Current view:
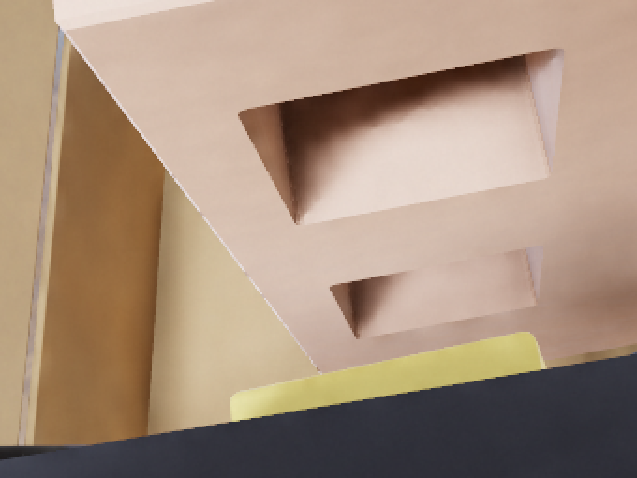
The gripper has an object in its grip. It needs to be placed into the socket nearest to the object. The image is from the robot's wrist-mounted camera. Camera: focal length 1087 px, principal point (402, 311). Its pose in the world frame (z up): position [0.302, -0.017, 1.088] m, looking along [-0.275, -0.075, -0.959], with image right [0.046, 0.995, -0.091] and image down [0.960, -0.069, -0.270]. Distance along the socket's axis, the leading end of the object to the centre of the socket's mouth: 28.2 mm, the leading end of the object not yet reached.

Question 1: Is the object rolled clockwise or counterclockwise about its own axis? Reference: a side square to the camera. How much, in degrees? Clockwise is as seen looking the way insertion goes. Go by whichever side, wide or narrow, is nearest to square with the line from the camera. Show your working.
Across its leading end, its midline runs from (277, 427) to (549, 372)
Square to the camera, that would run from (271, 421) to (549, 379)
So it's rolled about 10° counterclockwise
=> 10 degrees counterclockwise

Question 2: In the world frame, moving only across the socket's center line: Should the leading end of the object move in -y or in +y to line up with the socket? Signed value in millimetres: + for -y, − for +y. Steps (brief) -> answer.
Move right ≈ 5.1 mm, along [-0.12, 0.99, -0.03]
Move away from the camera ≈ 0.2 mm, along [0.00, -0.03, -1.00]
y: 5.1 × 0.99 + 0.2 × -0.03 = 5.0 mm
=> -5.0

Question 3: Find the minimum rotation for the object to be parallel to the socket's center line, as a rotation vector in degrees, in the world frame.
[-1, 5, 1]

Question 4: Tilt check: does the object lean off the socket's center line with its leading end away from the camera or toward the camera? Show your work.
If it were straight, the object would be seen about 78° from end-on
It's seen about 73° from end-on
Its back end leans 78 - 73 = 5° toward the camera, so its leading end points away from the camera
=> away

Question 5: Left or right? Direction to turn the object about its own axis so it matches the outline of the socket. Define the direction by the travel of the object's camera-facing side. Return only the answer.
right

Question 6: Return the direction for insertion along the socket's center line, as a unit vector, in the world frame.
[-0.99, -0.12, 0.00]

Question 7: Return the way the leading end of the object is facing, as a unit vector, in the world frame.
[-0.99, -0.10, -0.09]

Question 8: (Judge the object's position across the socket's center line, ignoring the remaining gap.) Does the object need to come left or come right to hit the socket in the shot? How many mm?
Right, 5.1 mm

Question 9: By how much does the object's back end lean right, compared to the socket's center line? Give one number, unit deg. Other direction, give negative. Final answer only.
-1

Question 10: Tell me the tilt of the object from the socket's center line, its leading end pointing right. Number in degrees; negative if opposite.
1

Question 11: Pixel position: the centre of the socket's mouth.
(412, 148)

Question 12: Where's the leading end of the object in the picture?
(410, 400)

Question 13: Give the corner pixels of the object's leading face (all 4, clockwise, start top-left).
(226, 391), (532, 326), (562, 407), (318, 456)

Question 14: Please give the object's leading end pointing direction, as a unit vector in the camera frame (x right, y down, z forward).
[-0.14, -0.92, 0.37]

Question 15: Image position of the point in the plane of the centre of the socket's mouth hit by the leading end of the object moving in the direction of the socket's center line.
(367, 156)

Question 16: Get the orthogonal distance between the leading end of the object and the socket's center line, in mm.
5.1
